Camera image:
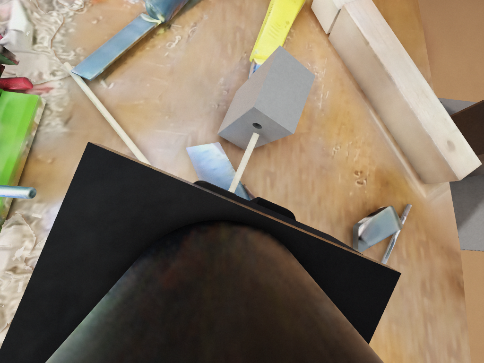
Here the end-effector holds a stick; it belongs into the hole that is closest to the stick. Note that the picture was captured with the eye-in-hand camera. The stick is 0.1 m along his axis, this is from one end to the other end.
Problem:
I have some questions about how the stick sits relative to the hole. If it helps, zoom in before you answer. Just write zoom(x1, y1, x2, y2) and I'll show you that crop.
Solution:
zoom(200, 90, 300, 190)
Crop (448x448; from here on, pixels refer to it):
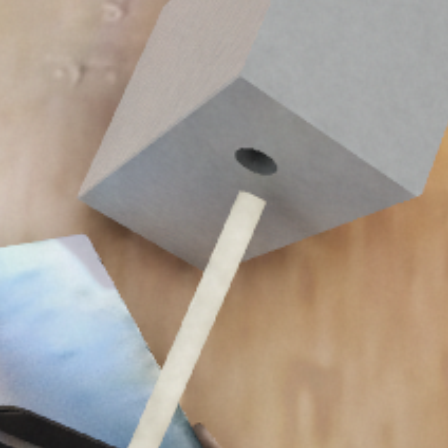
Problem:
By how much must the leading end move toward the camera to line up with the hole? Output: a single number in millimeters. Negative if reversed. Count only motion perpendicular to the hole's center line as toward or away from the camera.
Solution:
7.1
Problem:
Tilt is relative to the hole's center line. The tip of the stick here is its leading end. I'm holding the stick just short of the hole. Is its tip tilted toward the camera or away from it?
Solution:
Toward the camera.
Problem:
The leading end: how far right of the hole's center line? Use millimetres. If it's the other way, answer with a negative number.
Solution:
1.7
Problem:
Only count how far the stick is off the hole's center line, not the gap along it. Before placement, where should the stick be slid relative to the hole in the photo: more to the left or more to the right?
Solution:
It should be slid more to the left.
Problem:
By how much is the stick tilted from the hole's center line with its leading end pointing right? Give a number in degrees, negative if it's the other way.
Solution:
1
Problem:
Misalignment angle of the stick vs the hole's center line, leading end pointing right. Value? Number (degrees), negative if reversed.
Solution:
1
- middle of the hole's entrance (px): (256, 161)
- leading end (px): (252, 197)
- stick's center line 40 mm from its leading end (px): (157, 417)
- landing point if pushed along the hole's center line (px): (258, 184)
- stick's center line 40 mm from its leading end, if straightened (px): (162, 416)
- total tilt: 17°
